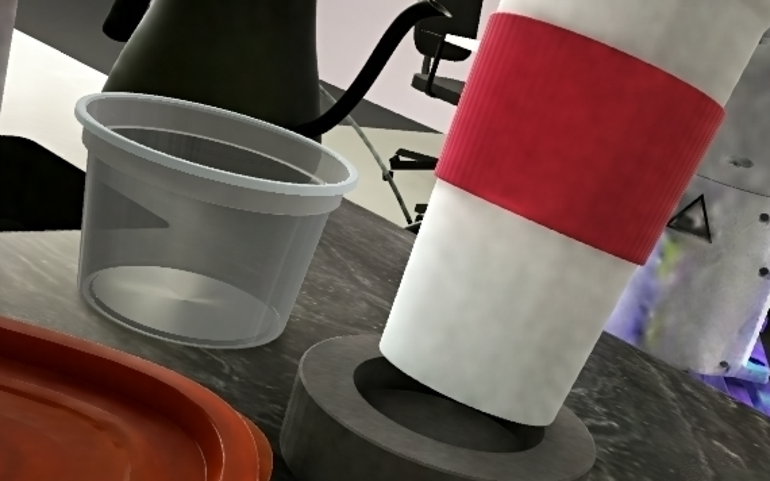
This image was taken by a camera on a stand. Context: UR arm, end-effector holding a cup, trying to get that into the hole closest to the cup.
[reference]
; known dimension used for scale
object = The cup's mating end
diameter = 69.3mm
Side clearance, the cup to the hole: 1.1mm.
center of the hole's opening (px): (449, 401)
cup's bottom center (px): (465, 383)
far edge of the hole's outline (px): (461, 368)
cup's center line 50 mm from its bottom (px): (522, 255)
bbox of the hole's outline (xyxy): [353, 355, 545, 452]
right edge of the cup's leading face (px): (552, 421)
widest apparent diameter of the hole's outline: 200 px
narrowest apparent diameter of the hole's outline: 77 px
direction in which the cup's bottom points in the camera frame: [-0.39, 0.91, 0.16]
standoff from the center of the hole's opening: 7.5 mm
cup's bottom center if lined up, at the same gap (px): (456, 382)
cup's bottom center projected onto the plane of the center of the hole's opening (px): (459, 402)
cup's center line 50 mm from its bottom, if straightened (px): (509, 254)
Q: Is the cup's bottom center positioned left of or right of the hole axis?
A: right
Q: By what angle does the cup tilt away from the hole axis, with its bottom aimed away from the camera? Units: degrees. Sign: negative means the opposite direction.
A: -10
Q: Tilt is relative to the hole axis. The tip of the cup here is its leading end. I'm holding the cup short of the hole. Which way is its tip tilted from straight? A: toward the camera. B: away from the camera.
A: A
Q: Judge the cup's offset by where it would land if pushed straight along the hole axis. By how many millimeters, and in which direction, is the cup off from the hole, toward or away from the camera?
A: 1.9 mm away from the camera
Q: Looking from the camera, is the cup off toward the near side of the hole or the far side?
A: Far side
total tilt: 11°
